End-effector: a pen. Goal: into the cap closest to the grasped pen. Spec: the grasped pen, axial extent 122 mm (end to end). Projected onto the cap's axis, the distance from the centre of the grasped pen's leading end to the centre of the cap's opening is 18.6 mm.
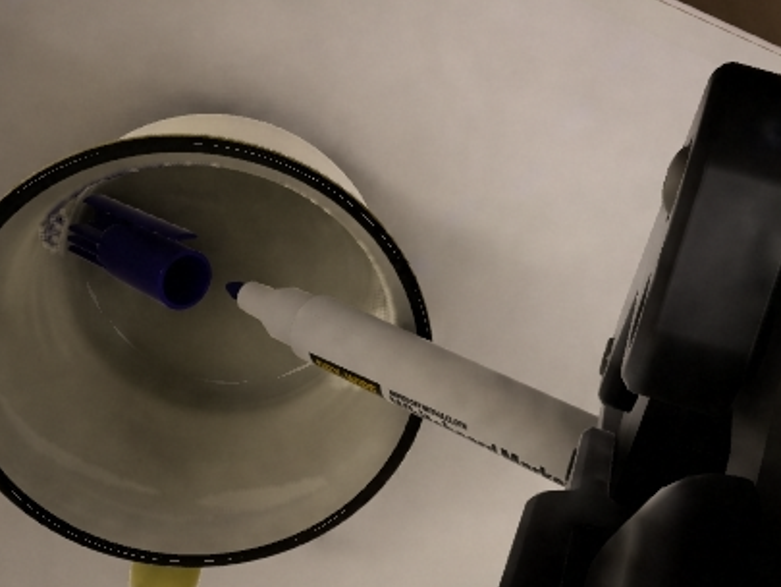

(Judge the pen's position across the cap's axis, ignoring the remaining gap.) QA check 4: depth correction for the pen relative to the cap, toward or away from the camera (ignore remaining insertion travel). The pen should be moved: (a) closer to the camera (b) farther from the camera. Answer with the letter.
b
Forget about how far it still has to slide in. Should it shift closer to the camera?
No
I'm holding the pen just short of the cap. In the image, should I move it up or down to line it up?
down
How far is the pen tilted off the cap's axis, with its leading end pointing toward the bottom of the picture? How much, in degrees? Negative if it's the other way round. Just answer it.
0
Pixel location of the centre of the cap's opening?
[186, 280]
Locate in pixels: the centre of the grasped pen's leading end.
[227, 285]
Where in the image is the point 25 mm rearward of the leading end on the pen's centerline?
[304, 321]
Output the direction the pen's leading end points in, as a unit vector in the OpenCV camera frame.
[-0.83, -0.36, 0.42]
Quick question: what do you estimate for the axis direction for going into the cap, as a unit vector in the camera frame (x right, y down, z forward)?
[-0.83, -0.37, 0.43]
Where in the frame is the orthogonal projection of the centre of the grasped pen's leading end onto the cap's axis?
[236, 305]
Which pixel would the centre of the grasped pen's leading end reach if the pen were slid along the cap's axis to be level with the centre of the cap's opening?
[176, 260]
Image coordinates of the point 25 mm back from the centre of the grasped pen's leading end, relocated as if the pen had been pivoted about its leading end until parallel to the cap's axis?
[303, 322]
